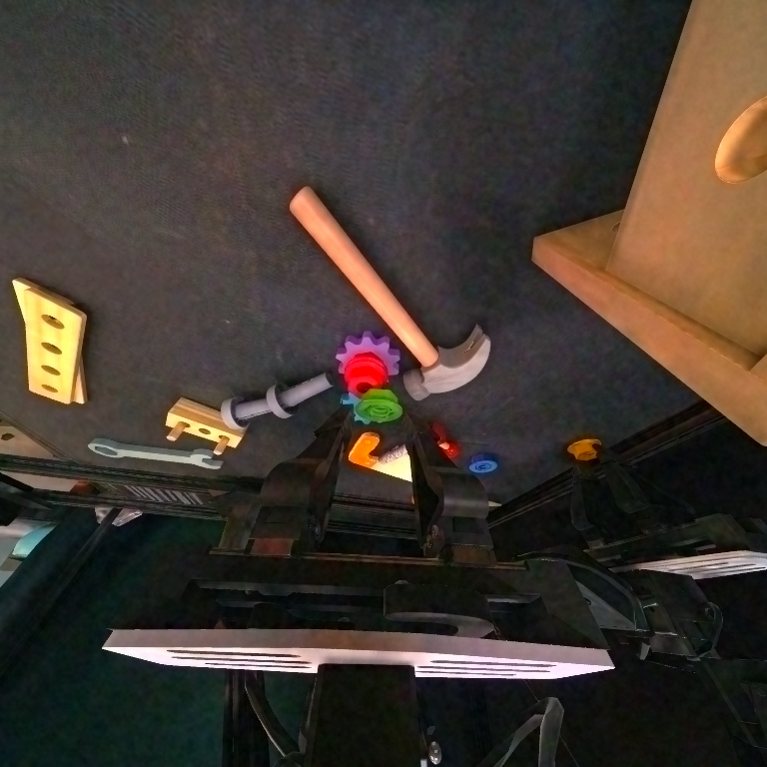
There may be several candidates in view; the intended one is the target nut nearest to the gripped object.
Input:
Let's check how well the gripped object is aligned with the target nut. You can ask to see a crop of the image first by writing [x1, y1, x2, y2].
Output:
[330, 330, 460, 460]
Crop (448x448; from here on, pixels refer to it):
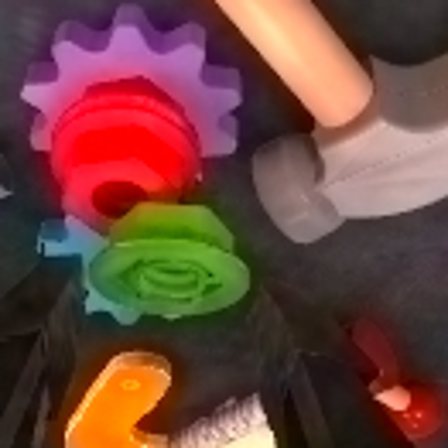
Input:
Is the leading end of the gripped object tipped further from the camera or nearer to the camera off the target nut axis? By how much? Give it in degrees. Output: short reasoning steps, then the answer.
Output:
Leading end at (171, 232)
10 mm back along its center line: (169, 272)
If it were straight, that would be at (169, 267)
The difference has a component of 5.9 px further from the camera
At about 2.96 px/mm, that's 5.9 / 2.96 = 2.0 mm
Its rear end leans asin(2.0 / 10) = 12° that way, so its leading end points nearer to the camera
=> 12° nearer
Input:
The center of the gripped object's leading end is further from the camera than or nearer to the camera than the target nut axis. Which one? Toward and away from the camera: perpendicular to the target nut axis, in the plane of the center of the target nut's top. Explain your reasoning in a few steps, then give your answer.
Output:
Leading end at (171, 232), target nut at (119, 201)
Gap along the axis ≈ 4.1 mm
Pushed straight on, it lands at (172, 218)
Its miss has a component of 12.1 px further from the camera
Scale that way ≈ 3.06 px/mm
Offset = 12.1 / 3.06 = 4.0 mm
=> further
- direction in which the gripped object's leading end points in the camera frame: [0.04, -0.83, 0.55]
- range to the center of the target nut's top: 17.6 cm
